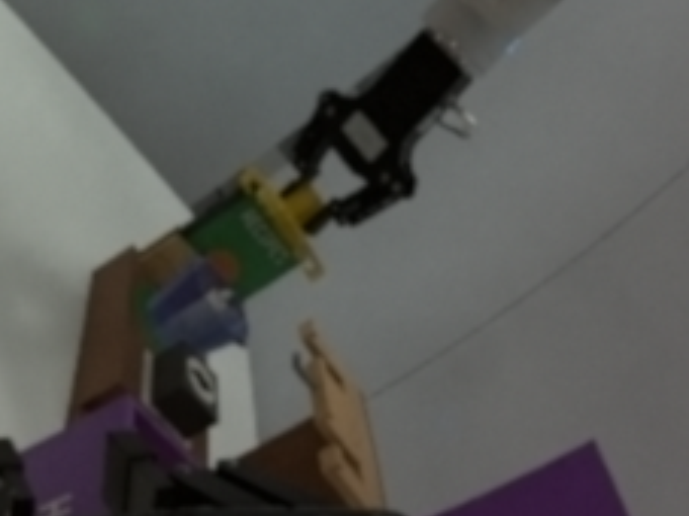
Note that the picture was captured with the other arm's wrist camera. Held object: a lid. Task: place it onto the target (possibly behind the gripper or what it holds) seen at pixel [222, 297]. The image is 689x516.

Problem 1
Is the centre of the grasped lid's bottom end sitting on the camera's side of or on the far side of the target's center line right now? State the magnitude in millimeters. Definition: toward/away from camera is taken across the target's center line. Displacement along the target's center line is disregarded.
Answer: Unclear from this view: probably between 13 mm to the camera's side and 18 mm to the far side. I'd look again from closer, or from another side.

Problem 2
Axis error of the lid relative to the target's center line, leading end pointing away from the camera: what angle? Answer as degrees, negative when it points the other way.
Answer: -15

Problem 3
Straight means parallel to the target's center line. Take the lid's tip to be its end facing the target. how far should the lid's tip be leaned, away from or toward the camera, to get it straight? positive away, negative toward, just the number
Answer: +15°

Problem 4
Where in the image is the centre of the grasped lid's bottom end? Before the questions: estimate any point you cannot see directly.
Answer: [274, 230]

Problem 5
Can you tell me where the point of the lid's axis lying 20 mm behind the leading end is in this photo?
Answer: [299, 212]

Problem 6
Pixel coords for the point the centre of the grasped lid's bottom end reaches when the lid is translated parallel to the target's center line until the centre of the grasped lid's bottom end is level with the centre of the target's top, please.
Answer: [207, 275]

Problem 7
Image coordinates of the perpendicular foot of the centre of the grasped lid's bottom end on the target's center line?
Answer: [290, 252]
